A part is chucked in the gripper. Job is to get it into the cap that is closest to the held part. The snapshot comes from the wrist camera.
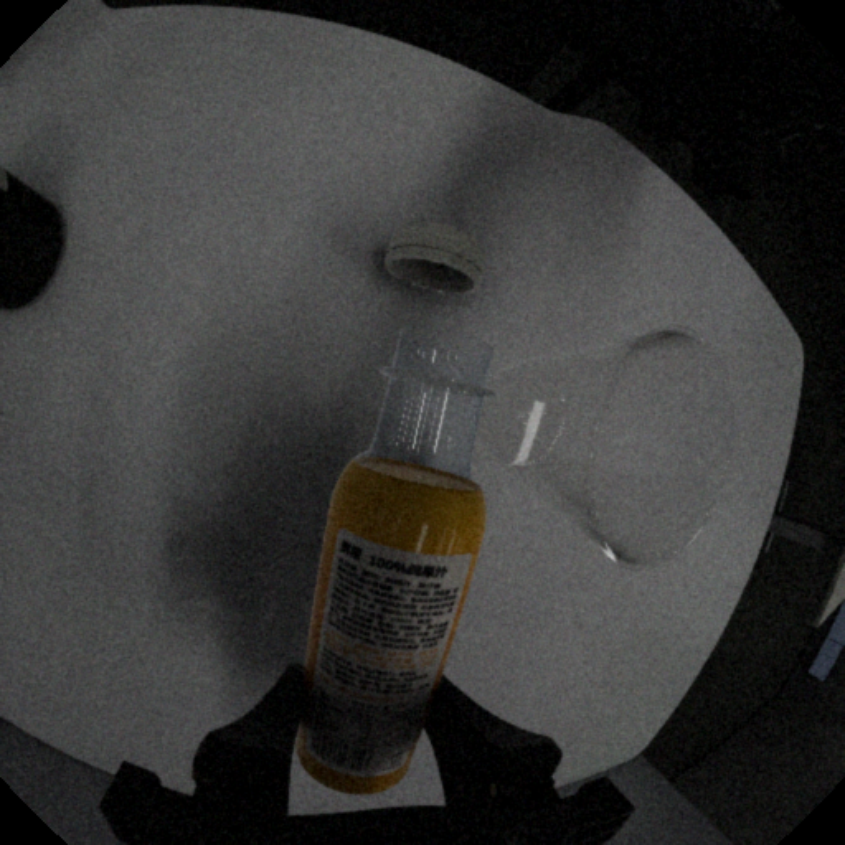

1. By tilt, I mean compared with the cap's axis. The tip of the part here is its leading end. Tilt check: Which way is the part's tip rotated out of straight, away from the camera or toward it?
The tip is rotated 3.2° away from the camera.

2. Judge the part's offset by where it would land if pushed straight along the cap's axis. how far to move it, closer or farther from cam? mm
farther, 17.4 mm

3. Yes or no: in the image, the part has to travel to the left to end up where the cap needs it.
Yes
